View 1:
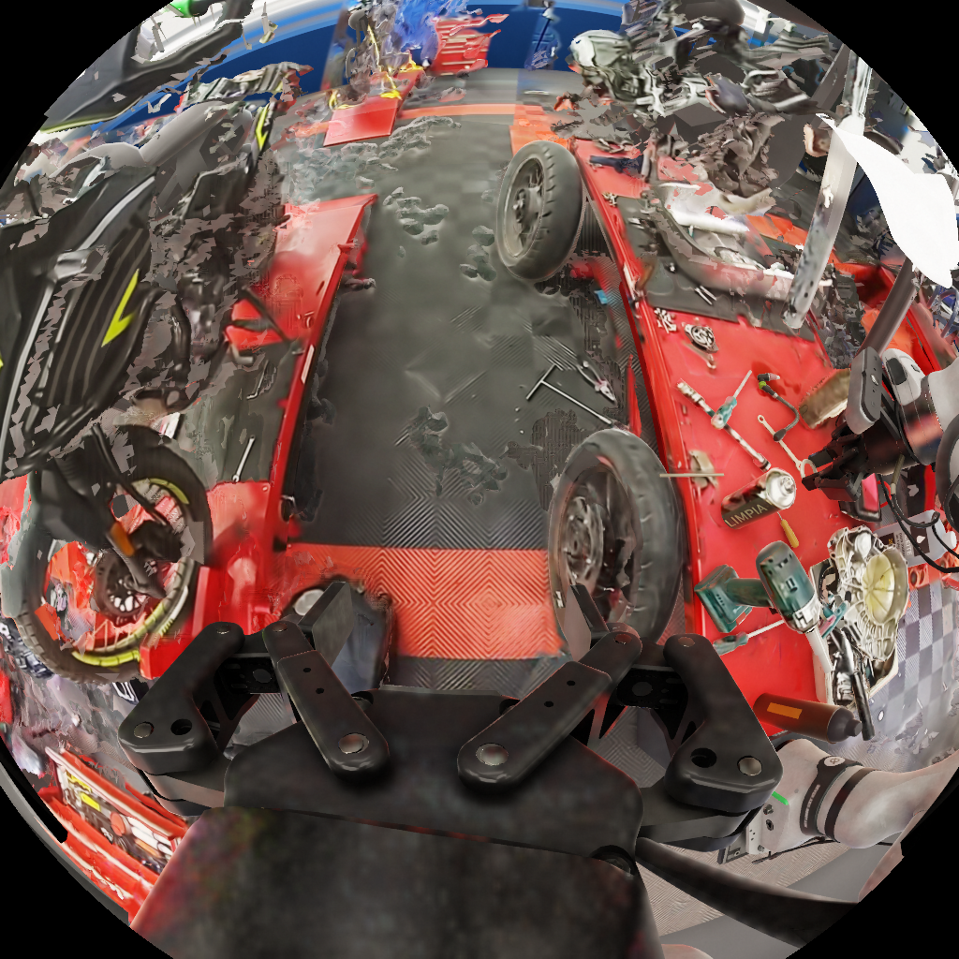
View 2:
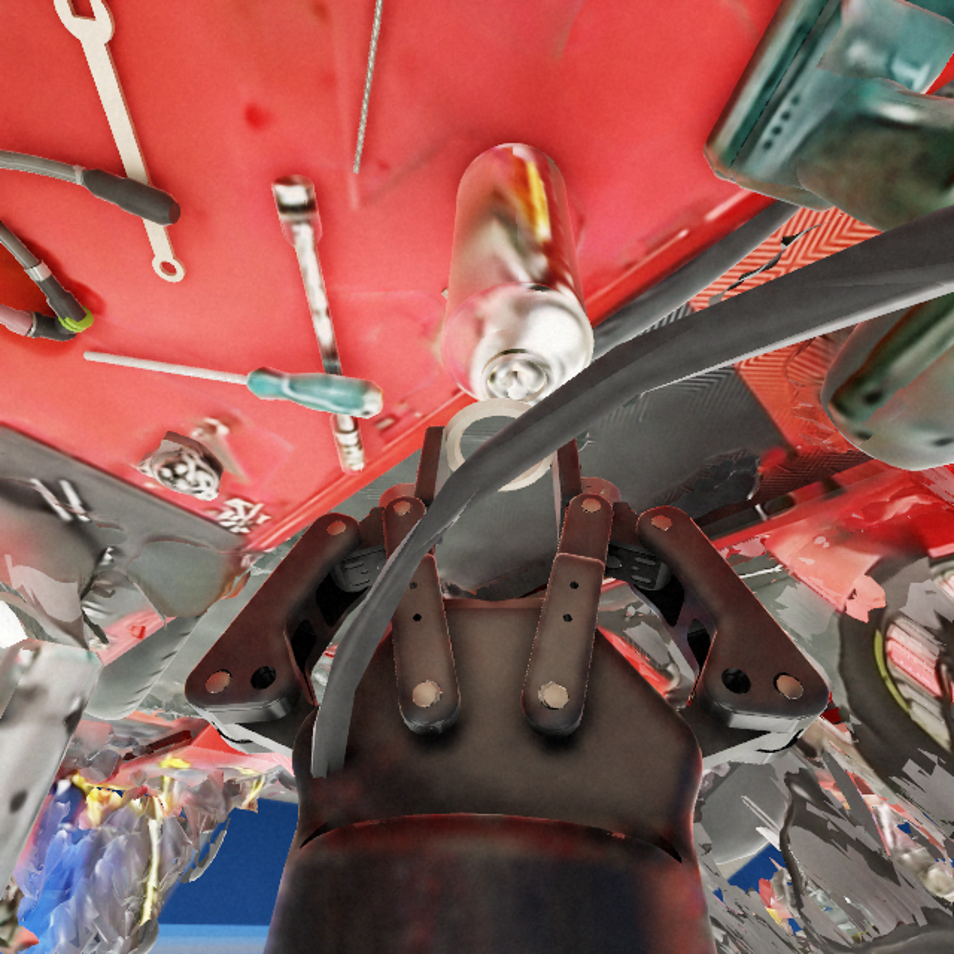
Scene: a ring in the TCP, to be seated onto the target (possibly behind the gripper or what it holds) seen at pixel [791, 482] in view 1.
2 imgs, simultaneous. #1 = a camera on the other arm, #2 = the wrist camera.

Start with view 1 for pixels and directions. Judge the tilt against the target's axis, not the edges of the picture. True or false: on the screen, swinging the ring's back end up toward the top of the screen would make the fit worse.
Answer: False
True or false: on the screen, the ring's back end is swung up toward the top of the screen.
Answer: False
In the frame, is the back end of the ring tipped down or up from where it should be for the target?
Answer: down
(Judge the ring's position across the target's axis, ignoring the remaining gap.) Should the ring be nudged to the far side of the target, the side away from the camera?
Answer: No
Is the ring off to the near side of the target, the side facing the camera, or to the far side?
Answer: far
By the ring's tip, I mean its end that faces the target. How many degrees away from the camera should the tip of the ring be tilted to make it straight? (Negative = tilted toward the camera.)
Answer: 5°
